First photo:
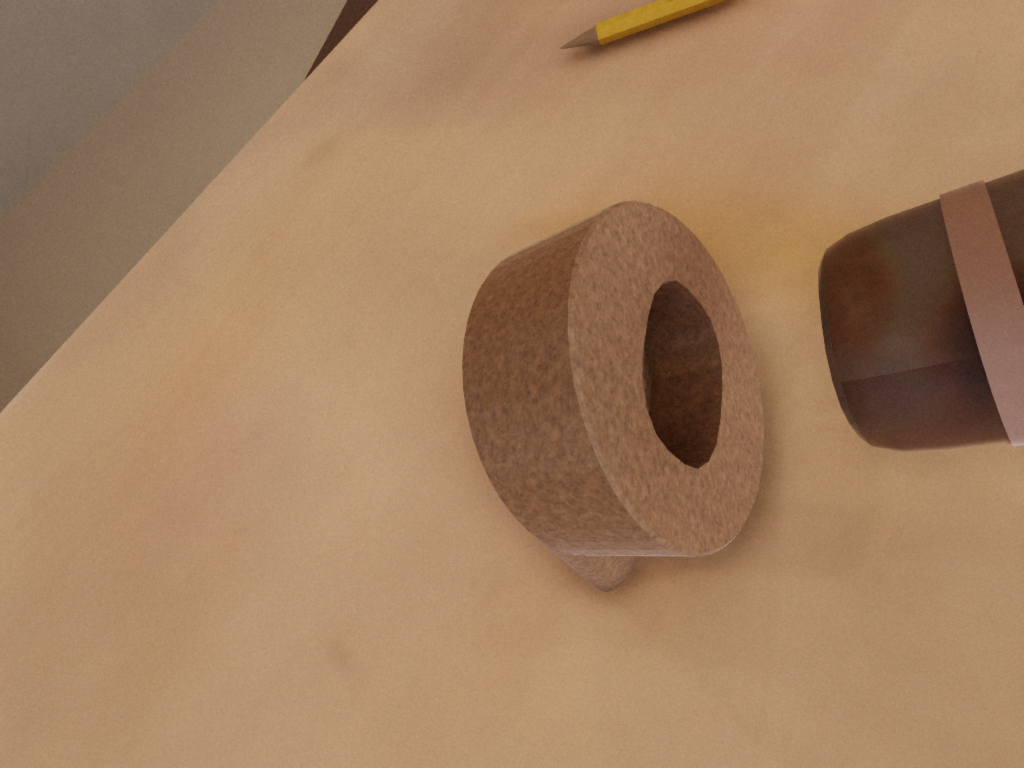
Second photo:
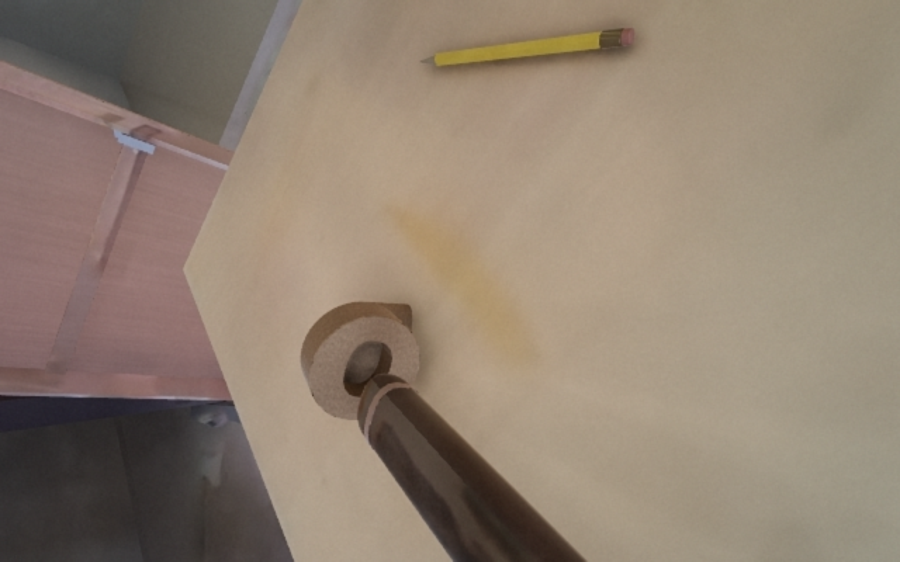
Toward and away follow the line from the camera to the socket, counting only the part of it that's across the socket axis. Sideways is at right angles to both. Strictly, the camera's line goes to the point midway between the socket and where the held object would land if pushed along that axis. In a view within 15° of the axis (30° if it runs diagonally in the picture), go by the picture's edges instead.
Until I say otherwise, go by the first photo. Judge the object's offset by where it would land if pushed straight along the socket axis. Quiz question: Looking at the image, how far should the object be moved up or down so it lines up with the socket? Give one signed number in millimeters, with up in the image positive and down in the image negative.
+1.5 mm

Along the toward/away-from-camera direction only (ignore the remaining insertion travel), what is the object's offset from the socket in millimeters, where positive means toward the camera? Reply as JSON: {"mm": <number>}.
{"mm": 4.2}

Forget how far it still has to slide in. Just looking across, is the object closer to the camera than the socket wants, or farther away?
closer

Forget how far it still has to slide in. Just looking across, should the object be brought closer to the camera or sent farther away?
farther away

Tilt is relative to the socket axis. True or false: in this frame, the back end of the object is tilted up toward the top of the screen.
True

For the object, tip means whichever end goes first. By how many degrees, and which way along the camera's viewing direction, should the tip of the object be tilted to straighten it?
3° away from the camera

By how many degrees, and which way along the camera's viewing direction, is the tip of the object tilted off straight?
3° toward the camera
